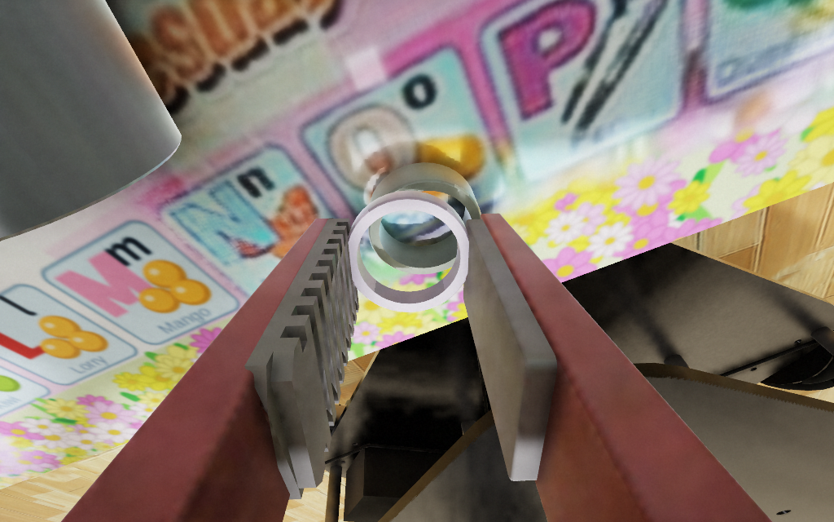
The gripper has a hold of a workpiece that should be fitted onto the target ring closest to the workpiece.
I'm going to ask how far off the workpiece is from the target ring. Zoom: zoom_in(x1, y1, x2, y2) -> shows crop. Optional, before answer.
zoom_in(260, 80, 550, 370)
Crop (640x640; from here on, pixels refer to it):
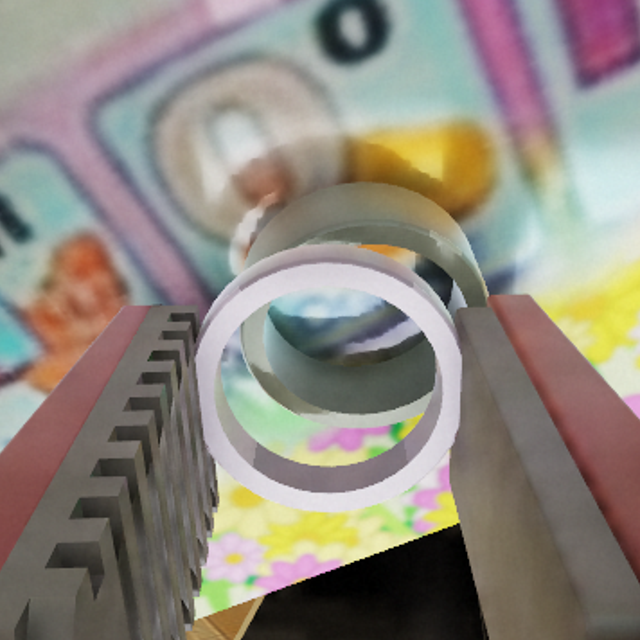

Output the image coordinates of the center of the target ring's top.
[366, 336]

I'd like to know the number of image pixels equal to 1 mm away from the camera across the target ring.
8.5

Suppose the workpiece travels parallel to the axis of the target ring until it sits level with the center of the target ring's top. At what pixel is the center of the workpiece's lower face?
[325, 335]

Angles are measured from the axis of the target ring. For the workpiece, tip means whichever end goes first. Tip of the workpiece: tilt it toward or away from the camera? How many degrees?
Toward, 14°

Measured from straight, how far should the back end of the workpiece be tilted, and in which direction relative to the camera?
14°, away from the camera
